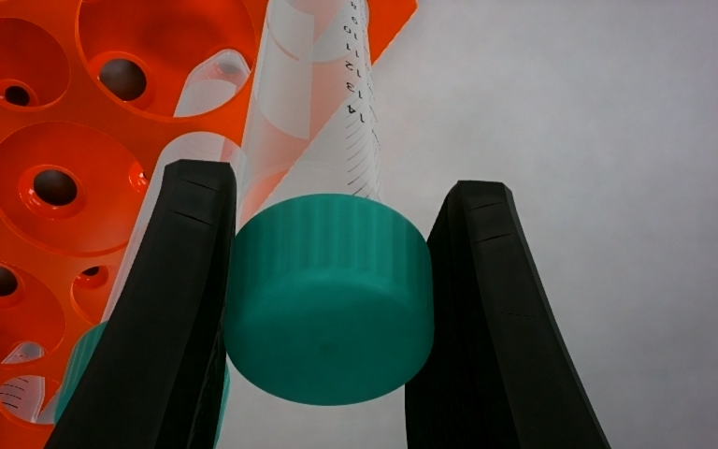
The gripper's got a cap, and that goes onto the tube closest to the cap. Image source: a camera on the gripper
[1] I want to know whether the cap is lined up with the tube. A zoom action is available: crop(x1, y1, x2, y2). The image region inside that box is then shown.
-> crop(160, 50, 470, 360)
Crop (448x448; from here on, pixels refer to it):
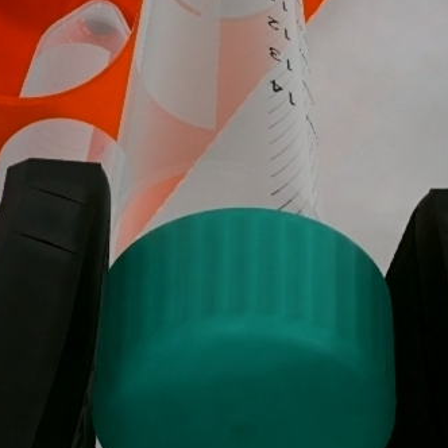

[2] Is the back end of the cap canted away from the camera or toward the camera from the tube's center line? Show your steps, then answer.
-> Leading end at [245, 315]
10 mm back along its center line: [244, 424]
If it were straight, that would be at [245, 408]
The difference has a component of 16.7 px away from the camera
At about 11.35 px/mm, that's 16.7 / 11.35 = 1.5 mm
Its back end leans asin(1.5 / 10) = 9° that way, so its leading end points toward the camera
So: Away

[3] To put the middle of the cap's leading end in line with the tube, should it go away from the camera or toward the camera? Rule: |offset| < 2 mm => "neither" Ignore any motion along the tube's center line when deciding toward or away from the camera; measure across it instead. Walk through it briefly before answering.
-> Leading end at [245, 315], tube at [214, 259]
Gap along the axis ≈ 2.9 mm
Pushed straight on, it lands at [245, 292]
Its miss has a component of 31.9 px away from the camera
Scale that way ≈ 11.05 px/mm
Offset = 31.9 / 11.05 = 2.9 mm
So: Toward

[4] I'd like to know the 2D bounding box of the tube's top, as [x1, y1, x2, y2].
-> [98, 160, 327, 349]

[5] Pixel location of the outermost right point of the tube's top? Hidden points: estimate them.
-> [330, 261]

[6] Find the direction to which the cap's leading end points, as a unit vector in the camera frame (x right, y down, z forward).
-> [-0.02, -0.68, 0.73]
